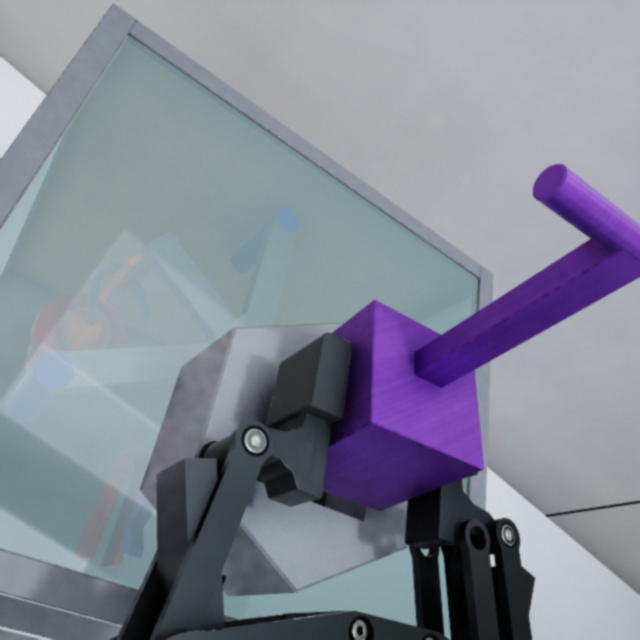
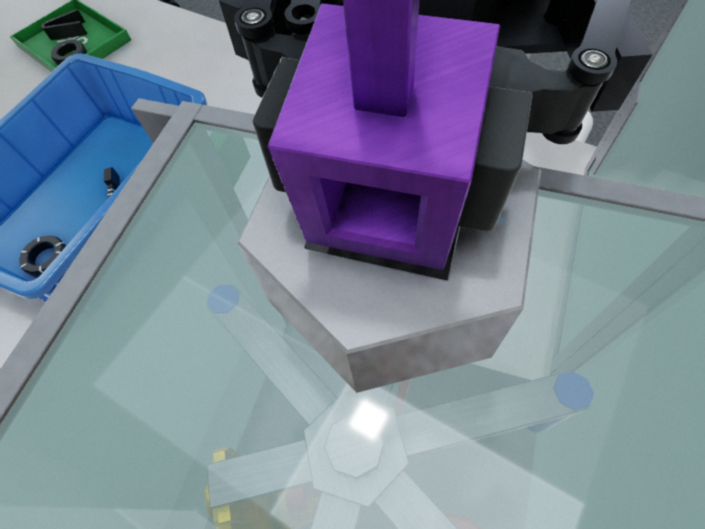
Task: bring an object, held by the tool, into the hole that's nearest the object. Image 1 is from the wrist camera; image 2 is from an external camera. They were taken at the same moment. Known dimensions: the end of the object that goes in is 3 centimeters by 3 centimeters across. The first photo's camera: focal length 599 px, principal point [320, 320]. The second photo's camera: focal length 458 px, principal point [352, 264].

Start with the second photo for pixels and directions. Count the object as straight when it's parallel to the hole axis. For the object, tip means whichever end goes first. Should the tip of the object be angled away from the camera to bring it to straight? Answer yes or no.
no
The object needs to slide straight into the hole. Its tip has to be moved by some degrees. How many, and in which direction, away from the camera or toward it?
7 degrees, toward the camera.
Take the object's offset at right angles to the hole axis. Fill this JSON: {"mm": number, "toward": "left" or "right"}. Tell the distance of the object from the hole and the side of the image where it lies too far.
{"mm": 0.8, "toward": "left"}
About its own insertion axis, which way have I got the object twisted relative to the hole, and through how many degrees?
Counterclockwise, through 2 degrees.
